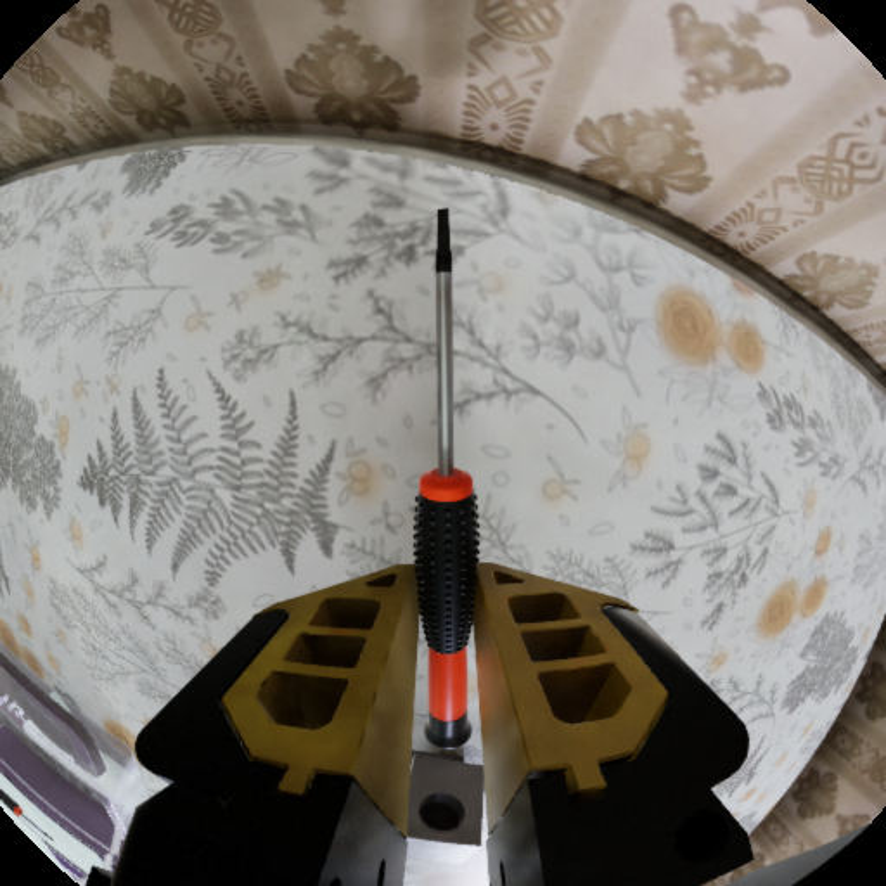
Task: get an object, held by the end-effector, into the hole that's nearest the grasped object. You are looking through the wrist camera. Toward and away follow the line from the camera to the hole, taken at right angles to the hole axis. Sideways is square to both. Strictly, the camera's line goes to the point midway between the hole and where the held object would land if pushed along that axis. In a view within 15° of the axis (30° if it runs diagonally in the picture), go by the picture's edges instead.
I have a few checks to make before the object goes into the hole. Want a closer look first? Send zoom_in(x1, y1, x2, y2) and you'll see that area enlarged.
zoom_in(300, 580, 600, 880)
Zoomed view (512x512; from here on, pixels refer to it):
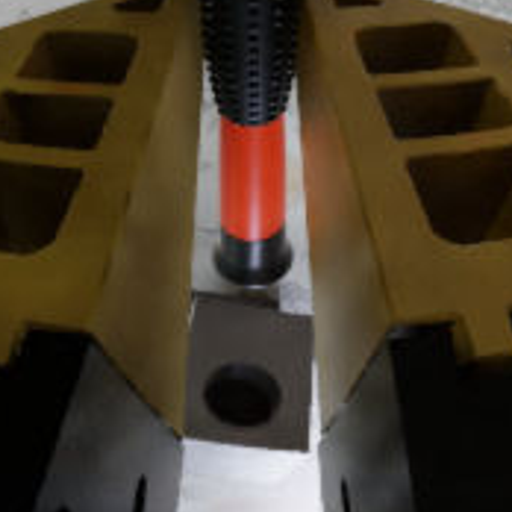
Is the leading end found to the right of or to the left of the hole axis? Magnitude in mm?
10.1 mm left
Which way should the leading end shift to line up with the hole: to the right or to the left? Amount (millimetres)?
10.1 mm right
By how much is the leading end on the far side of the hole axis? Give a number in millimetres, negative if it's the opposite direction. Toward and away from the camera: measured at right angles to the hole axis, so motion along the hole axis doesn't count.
14.3
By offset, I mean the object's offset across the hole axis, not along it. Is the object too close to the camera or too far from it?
Too far
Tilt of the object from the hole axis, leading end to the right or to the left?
right
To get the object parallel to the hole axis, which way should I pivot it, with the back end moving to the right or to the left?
right
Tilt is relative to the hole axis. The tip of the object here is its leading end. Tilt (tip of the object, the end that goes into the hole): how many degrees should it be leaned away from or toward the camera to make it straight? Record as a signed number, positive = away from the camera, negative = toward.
-6°
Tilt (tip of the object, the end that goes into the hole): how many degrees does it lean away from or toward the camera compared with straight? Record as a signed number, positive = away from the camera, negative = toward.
6°
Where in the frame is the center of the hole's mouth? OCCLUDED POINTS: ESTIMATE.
(242, 394)
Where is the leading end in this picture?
(252, 258)
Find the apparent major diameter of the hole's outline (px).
79
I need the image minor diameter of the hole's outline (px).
63
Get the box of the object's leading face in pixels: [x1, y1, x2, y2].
[212, 227, 293, 291]
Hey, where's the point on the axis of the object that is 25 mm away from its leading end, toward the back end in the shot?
(252, 190)
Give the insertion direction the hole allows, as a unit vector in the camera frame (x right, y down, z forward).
[-0.18, 0.95, 0.27]
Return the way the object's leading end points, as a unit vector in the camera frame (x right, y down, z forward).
[0.01, 0.95, 0.31]
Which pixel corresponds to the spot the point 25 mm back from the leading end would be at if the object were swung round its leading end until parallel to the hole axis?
(279, 186)
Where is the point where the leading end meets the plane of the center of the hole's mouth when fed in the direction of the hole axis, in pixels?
(223, 332)
